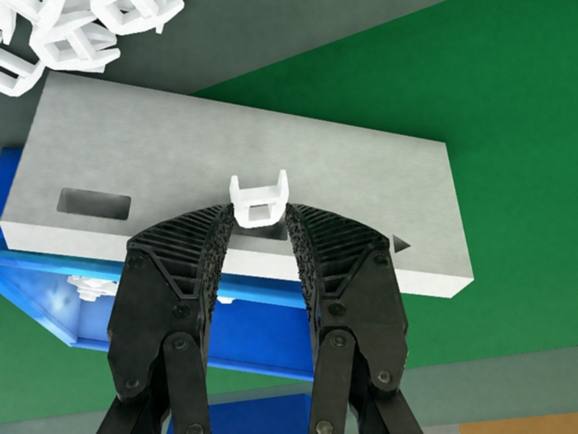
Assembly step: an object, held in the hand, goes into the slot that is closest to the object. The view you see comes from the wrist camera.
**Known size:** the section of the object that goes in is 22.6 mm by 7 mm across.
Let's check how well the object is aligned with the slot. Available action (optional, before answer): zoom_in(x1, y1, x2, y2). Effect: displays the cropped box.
zoom_in(200, 170, 310, 280)
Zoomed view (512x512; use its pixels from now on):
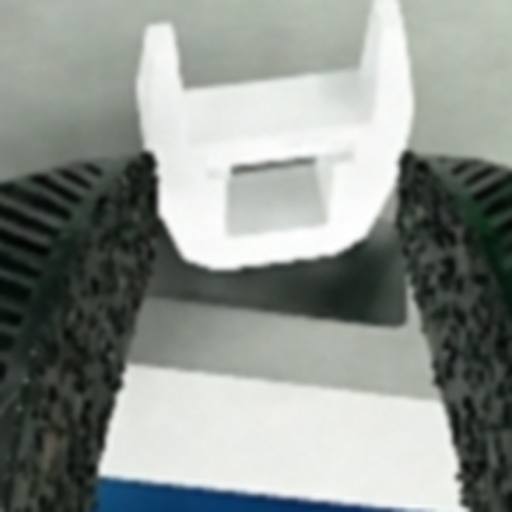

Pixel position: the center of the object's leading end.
[270, 234]

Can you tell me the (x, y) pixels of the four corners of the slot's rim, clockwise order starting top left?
[122, 182], [406, 221], [407, 330], [115, 293]

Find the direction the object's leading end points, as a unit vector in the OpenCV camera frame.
[-0.07, 0.54, 0.84]

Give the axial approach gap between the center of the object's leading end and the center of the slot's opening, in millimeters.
4 mm

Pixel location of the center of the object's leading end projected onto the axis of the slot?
[274, 233]

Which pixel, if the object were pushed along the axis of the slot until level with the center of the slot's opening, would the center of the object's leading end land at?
[260, 258]

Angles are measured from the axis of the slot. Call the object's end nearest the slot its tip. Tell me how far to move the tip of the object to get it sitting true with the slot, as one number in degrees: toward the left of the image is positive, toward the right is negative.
11°

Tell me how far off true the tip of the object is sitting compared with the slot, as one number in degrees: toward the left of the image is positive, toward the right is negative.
-11°

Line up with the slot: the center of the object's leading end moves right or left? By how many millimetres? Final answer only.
0 mm

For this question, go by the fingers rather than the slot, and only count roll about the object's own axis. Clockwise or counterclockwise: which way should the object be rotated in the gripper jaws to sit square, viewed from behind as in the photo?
Clockwise

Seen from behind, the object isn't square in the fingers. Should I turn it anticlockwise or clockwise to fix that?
clockwise

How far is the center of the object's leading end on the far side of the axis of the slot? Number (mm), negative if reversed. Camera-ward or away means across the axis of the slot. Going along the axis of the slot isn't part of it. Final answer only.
0

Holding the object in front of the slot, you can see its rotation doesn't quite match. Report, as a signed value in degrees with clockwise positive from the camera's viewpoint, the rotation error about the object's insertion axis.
-11 degrees

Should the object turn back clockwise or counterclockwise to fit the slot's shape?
clockwise

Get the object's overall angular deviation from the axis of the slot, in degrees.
11 degrees
